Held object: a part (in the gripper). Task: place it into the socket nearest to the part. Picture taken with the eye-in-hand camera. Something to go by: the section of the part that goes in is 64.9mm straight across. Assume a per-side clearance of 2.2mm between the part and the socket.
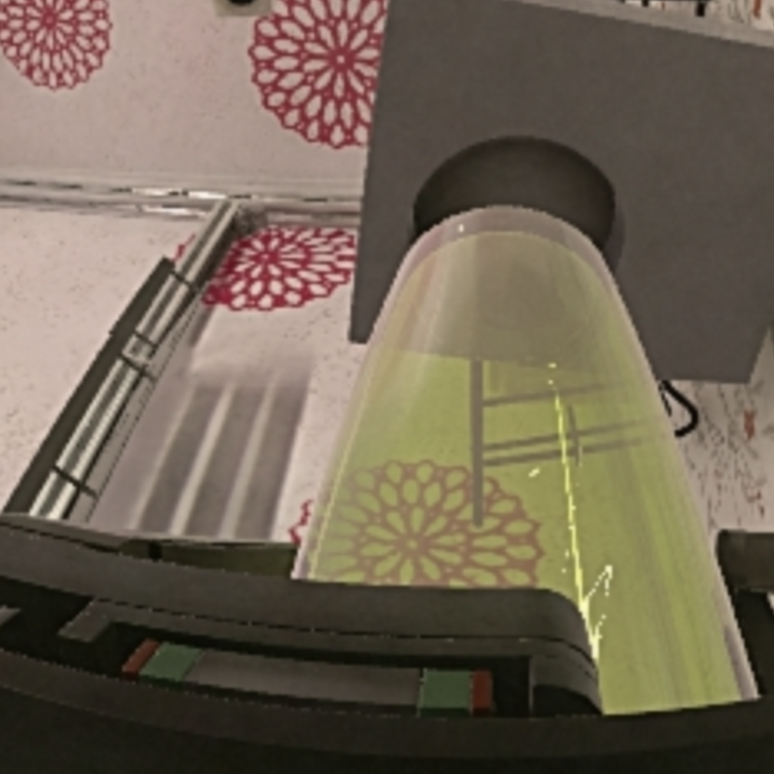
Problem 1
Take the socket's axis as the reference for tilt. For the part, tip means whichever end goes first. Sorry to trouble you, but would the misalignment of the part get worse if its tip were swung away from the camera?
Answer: No

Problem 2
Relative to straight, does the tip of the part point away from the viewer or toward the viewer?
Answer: toward

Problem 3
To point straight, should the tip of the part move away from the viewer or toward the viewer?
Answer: away

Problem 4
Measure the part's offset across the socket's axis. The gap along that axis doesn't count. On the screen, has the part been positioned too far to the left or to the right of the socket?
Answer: It has been positioned too far to the left.

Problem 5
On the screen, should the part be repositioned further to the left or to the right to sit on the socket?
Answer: It should be repositioned further to the right.

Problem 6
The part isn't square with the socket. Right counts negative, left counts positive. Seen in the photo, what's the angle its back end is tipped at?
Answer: 1.8°

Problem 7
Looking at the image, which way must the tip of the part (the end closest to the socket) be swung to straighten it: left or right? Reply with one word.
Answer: left
